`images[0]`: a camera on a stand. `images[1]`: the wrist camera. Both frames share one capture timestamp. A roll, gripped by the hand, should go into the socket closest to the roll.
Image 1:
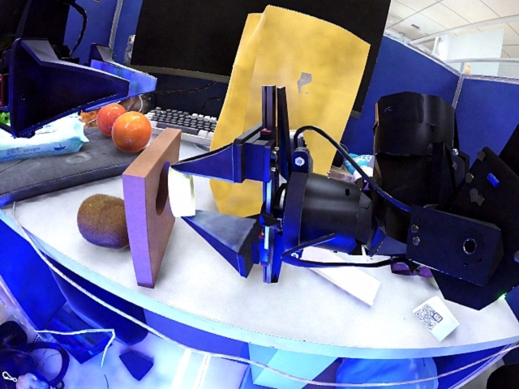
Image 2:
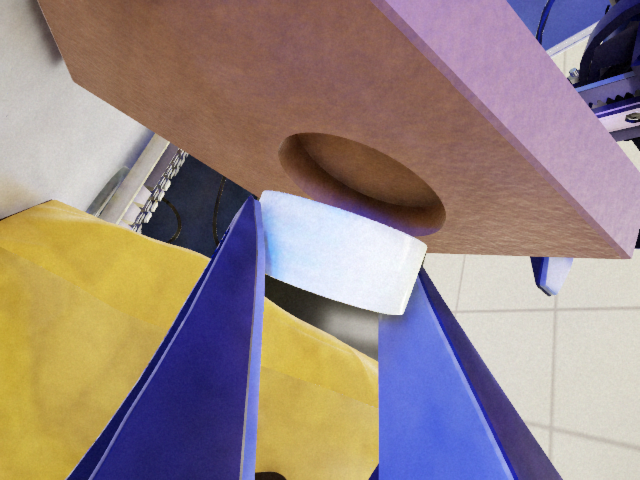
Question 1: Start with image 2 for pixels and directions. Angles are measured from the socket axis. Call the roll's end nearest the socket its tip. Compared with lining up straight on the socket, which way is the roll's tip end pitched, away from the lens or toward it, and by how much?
Toward the lens, 12.5°
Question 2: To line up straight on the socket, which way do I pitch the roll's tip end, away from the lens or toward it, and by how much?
Away from the lens, 12.5°
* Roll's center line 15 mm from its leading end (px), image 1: (189, 189)
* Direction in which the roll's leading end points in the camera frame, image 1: [-0.98, 0.09, -0.20]
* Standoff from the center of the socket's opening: 8.8 mm
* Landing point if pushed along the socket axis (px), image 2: (357, 191)
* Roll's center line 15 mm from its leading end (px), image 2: (325, 273)
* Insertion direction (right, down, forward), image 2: [0.43, -0.87, 0.22]
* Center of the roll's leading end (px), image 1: (172, 190)
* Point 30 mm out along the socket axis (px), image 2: (309, 292)
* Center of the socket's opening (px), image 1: (163, 188)
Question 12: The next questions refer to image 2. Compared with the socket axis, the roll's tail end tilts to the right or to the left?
Right
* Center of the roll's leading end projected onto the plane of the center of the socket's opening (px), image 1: (163, 189)
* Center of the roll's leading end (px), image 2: (344, 219)
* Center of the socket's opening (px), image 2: (357, 192)
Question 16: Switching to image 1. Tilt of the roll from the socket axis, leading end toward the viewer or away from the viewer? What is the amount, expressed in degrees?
Toward, 0.7 degrees
